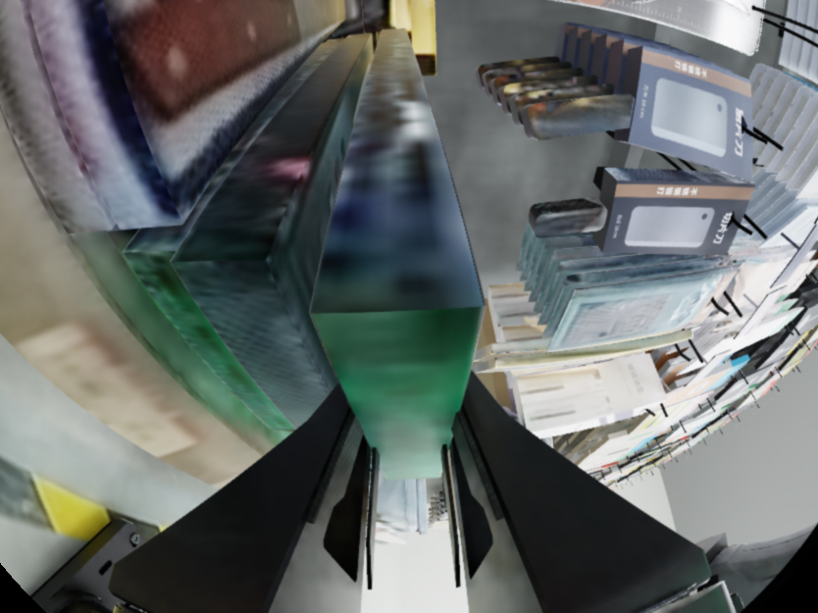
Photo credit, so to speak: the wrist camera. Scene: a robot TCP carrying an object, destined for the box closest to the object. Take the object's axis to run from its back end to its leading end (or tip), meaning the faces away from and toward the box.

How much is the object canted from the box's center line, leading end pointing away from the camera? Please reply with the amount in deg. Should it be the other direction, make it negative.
+0.1

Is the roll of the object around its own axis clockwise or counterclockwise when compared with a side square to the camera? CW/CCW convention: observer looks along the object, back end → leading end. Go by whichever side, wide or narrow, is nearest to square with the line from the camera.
counterclockwise

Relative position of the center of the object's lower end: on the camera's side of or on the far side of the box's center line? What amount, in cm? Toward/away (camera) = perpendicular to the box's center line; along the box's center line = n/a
Can't tell exactly from this view: somewhere between 2.3 cm to the camera's side and 0.1 cm to the far side. A closer look or another angle would help.

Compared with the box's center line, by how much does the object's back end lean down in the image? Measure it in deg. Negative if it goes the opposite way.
-0.5

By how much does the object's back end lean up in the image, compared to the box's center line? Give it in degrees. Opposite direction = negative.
+0.5

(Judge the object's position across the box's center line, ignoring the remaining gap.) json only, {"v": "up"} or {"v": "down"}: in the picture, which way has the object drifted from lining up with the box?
{"v": "down"}

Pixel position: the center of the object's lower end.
(380, 159)

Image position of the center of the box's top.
(364, 155)

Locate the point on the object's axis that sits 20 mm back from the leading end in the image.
(416, 157)

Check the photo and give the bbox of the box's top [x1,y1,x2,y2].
[269, 32, 379, 456]

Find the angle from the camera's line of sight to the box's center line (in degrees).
84.1°

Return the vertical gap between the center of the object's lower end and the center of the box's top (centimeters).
1.0 cm

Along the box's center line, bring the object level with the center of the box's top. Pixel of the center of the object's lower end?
(361, 160)

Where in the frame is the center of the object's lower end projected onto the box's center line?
(381, 154)
